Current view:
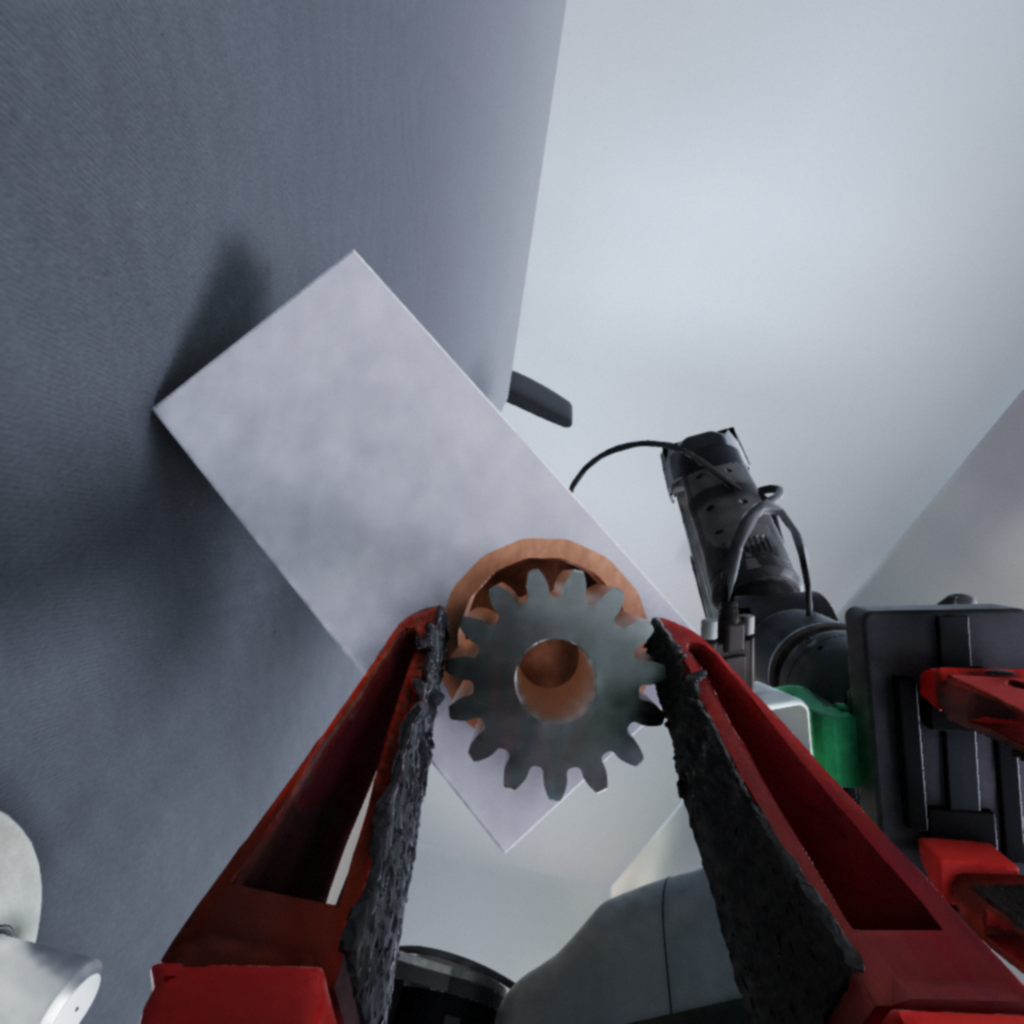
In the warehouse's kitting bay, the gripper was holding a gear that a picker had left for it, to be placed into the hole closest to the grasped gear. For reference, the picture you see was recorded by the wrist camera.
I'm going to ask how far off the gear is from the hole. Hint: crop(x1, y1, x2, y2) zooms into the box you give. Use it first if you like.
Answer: crop(300, 470, 660, 830)
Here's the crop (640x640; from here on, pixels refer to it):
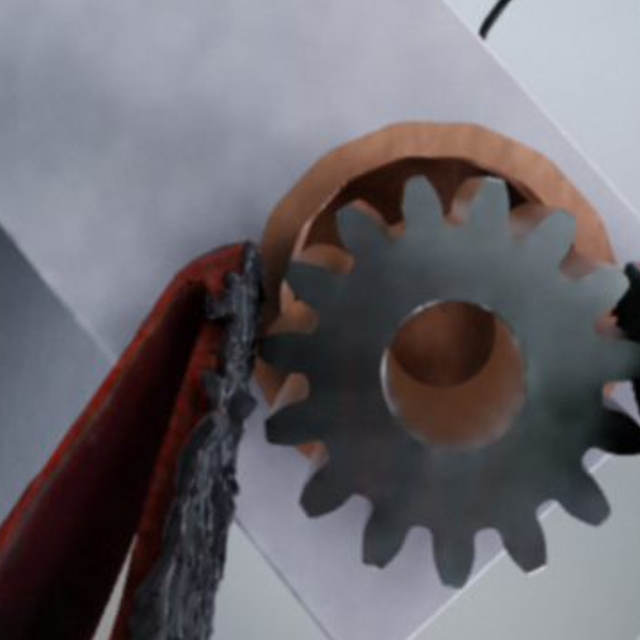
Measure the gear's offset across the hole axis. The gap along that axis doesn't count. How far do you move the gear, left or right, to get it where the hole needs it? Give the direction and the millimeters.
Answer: 0.7 mm left
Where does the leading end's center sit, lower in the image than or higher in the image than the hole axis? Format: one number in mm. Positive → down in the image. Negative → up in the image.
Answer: 2.3
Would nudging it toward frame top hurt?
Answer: No
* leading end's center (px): x=441, y=330
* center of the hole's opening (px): x=434, y=310
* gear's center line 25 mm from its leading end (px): x=454, y=373
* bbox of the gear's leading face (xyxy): [288, 177, 593, 493]
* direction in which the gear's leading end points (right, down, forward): [0.02, 0.14, 0.99]
